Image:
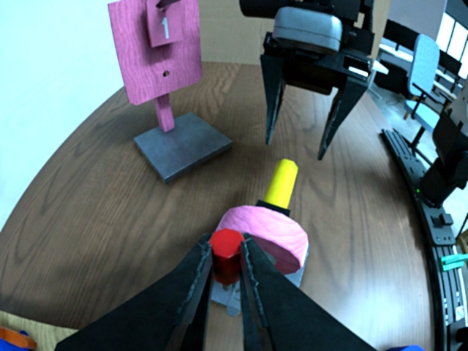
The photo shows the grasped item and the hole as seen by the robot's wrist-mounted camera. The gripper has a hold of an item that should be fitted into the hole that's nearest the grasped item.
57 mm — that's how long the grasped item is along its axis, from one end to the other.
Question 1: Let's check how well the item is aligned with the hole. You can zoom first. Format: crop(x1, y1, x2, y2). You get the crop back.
crop(160, 230, 260, 330)
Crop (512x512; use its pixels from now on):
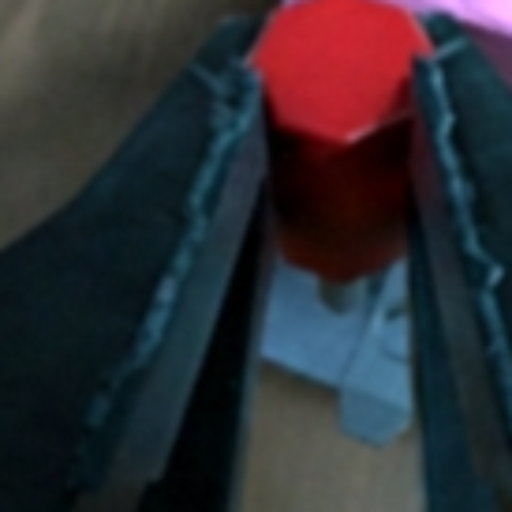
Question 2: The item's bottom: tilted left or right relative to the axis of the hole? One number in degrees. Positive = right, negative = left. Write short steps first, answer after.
Bottom at [340, 308]
50 mm back along its center line: [342, 103]
If it were straight, that would be at [335, 203]
The difference has a component of 5.6 px right
At about 11.96 px/mm, that's 5.6 / 11.96 = 0.5 mm
Its upper end leans asin(0.5 / 50) = 1° that way, so its bottom points left
=> -1
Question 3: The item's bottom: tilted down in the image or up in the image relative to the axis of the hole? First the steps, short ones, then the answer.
Bottom at [340, 308]
50 mm back along its center line: [342, 103]
If it were straight, that would be at [335, 203]
The difference has a component of 103.8 px up in the image
At about 11.12 px/mm, that's 103.8 / 11.12 = 9.3 mm
Its upper end leans asin(9.3 / 50) = 11° that way, so its bottom points down in the image
=> down
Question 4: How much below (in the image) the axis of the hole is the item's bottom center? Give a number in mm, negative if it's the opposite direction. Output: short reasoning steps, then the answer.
Bottom at [340, 308], hole at [408, 329]
Gap along the axis ≈ 7.8 mm
Pushed straight in, it lands at [341, 318]
Its miss has a component of 11.2 px up in the image
Scale that way ≈ 7.23 px/mm
Offset = 11.2 / 7.23 = 1.5 mm
=> -1.5
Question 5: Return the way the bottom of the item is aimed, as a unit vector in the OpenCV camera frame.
[-0.03, 0.79, 0.61]
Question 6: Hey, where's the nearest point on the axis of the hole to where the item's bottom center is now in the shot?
[411, 320]
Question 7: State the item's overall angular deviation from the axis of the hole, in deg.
11
